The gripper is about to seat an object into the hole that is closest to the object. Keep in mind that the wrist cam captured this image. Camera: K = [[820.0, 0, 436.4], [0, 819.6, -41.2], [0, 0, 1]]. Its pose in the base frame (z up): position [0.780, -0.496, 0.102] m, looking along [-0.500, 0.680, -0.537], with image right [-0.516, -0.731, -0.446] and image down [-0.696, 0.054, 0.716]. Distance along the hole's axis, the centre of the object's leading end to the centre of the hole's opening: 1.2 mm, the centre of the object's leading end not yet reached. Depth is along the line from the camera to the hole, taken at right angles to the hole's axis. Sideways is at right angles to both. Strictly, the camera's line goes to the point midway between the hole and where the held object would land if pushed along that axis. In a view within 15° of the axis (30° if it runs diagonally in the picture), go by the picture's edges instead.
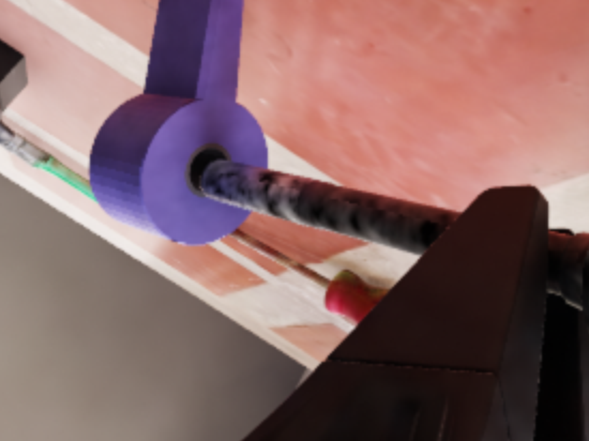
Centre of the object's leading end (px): (215, 178)
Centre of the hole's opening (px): (209, 170)
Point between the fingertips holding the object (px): (526, 209)
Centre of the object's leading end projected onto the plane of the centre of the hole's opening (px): (212, 178)
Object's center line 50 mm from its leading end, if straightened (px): (356, 211)
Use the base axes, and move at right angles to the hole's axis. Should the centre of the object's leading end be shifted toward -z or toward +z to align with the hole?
-z
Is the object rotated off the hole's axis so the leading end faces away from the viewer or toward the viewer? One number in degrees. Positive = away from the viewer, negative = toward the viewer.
0.4
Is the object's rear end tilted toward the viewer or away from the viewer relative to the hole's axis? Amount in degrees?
Toward, 0.4°
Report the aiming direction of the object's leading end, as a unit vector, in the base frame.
[0.00, 1.00, -0.01]
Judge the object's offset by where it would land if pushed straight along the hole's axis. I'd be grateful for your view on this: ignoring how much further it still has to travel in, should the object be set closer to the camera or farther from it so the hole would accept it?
closer
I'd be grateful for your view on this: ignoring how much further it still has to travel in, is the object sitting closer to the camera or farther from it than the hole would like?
farther
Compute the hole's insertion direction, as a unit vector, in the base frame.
[0.00, 1.00, 0.00]
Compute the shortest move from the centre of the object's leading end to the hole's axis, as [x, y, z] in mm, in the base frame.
[2.0, 0.0, -0.8]
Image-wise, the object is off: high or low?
Low
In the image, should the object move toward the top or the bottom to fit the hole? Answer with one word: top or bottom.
top
